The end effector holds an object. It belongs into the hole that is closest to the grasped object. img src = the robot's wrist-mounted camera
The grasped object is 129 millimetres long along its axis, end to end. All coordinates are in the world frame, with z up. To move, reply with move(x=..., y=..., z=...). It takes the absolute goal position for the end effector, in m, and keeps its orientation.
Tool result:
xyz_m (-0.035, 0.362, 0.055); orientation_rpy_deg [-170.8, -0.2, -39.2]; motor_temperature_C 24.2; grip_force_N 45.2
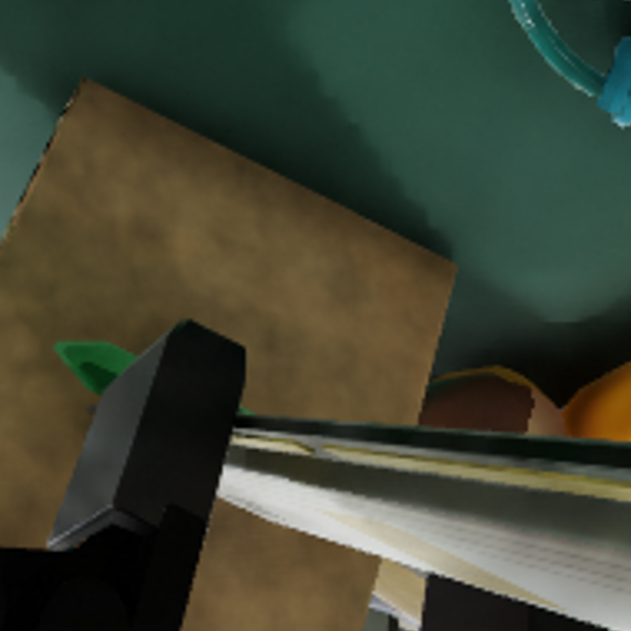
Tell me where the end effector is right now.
(-0.035, 0.362, 0.055)
